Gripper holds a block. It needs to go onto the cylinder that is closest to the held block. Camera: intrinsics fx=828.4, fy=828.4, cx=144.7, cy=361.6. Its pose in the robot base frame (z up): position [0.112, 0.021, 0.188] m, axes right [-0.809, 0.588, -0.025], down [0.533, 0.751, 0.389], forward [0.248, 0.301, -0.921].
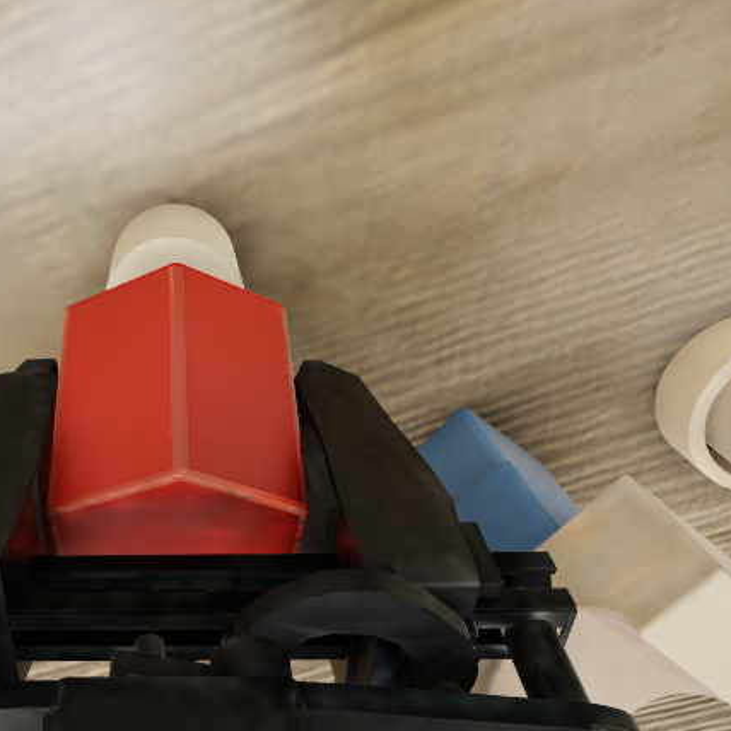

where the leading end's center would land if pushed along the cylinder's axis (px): (174, 312)
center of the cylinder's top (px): (174, 305)
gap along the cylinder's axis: 17 mm

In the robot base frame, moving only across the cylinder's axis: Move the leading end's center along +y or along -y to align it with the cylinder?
-y
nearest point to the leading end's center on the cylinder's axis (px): (175, 334)
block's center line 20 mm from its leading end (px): (176, 436)

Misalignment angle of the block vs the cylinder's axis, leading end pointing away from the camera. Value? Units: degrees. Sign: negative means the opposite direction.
-30.6

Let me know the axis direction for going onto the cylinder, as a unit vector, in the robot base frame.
[0.00, 0.00, -1.00]

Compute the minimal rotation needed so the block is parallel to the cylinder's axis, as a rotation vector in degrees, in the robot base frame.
[25, -17, 0]

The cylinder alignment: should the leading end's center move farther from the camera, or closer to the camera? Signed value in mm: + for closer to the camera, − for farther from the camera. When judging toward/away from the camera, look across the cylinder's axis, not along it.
+2

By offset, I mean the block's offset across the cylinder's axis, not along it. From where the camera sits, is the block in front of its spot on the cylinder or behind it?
behind
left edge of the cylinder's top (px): (103, 307)
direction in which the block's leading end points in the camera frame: [0.01, -0.80, 0.59]
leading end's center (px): (174, 342)
